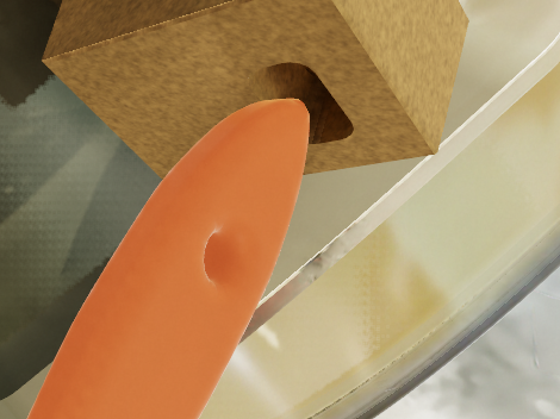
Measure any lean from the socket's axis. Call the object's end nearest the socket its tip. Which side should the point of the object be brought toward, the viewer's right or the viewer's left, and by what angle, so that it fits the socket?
The viewer's left, 12°

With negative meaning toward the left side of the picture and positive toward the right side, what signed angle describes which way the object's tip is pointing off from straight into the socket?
+12°

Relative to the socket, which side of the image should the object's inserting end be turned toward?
Left

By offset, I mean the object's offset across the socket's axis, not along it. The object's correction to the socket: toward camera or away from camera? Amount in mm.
Away from camera, 3.1 mm.

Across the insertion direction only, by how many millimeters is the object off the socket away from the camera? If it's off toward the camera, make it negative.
-3.1 mm

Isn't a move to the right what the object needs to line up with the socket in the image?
Yes

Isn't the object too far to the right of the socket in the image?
No

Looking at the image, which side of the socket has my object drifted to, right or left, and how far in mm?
Left, 1.7 mm

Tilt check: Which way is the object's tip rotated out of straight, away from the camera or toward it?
The tip is rotated 2° away from the camera.

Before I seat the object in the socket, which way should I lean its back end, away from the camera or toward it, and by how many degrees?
Away from the camera, by 2 degrees.
